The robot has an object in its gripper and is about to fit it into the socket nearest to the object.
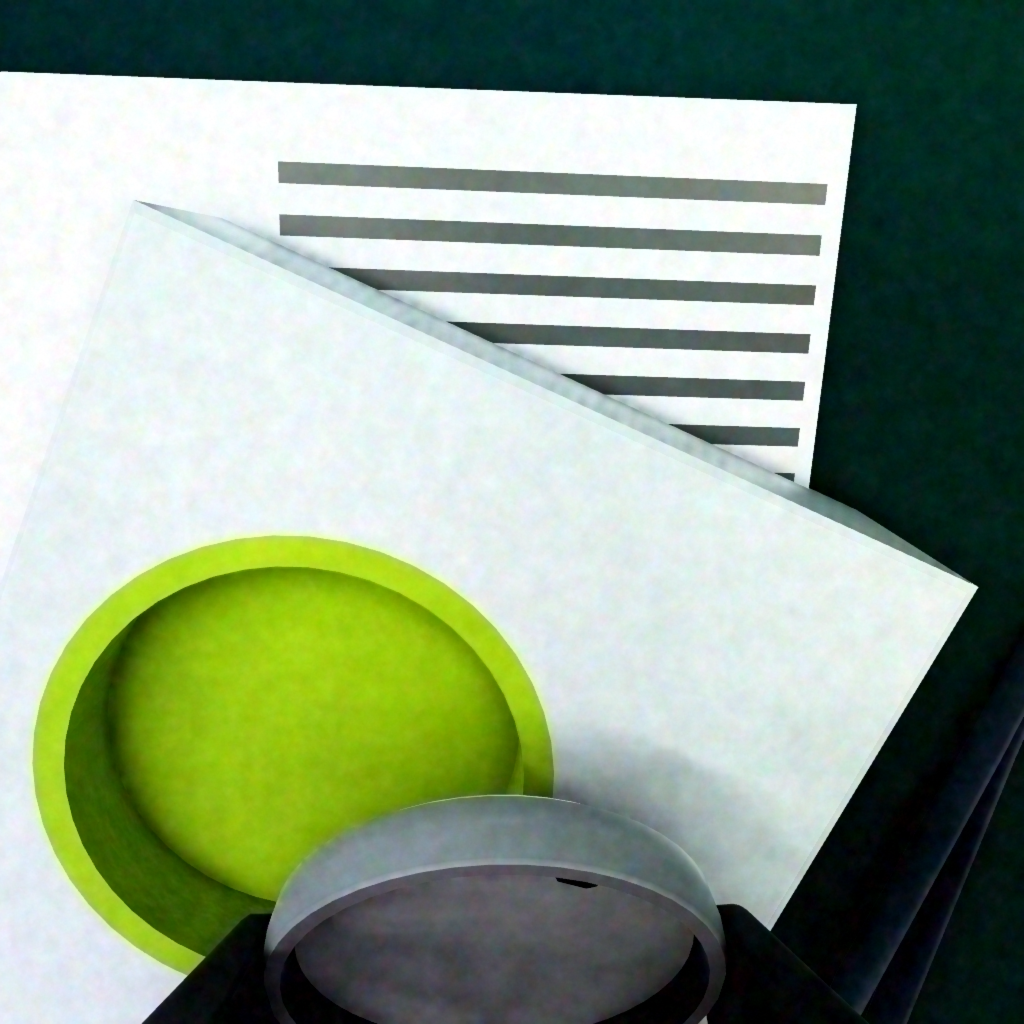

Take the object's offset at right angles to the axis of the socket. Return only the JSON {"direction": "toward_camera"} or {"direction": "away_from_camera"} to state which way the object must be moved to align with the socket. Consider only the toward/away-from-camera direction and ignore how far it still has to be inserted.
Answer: {"direction": "toward_camera"}

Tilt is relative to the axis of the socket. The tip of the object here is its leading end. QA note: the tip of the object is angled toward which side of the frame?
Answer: Left

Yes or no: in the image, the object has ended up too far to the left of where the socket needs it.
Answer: No

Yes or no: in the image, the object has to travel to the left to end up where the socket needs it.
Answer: Yes

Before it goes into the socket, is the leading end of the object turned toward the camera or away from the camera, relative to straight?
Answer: toward

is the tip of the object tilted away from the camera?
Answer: no
